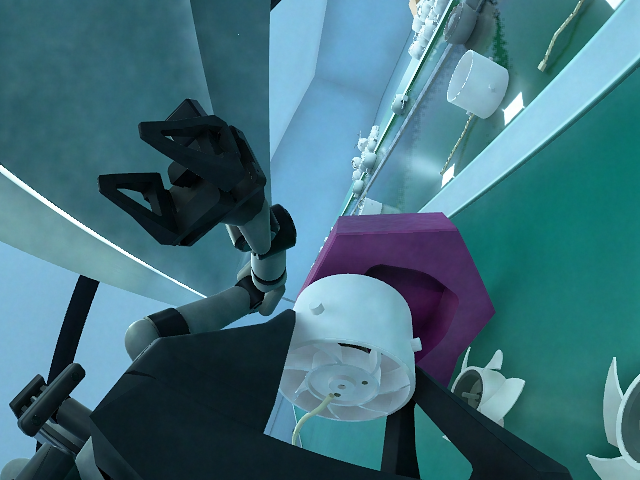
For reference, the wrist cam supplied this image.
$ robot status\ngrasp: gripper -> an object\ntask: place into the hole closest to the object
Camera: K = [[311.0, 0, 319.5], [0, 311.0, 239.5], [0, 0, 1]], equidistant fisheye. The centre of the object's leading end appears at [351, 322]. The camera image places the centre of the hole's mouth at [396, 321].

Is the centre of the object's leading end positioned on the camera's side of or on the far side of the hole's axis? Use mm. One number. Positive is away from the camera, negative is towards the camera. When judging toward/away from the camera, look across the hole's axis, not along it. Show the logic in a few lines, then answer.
Leading end at [351, 322], hole at [396, 321]
Gap along the axis ≈ 6.4 mm
Pushed straight in, it lands at [352, 314]
Its miss has a component of 10.9 px towards the camera
Scale that way ≈ 1.84 px/mm
Offset = 10.9 / 1.84 = 5.9 mm
Final answer: -5.9

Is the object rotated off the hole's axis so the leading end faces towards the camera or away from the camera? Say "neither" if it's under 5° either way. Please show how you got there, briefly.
If it were straight, the object would be seen about 36° from end-on
It's seen about 44° from end-on
Its tail end leans 44 - 36 = 8° away from the camera, so its leading end points towards the camera
Final answer: Towards

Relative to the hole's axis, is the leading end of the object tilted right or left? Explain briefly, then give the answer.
Leading end at [351, 322]
30 mm back along its center line: [342, 380]
If it were straight, that would be at [350, 373]
The difference has a component of 8.3 px left
At about 2.89 px/mm, that's 8.3 / 2.89 = 2.9 mm
Its tail end leans asin(2.9 / 30) = 6° that way, so its leading end points right
Final answer: Right
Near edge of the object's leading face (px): [343, 273]
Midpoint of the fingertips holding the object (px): [347, 350]
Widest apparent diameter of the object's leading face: 118 px
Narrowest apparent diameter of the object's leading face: 86 px
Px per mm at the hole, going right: 2.2
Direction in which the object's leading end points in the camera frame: [0.18, -0.47, 0.87]
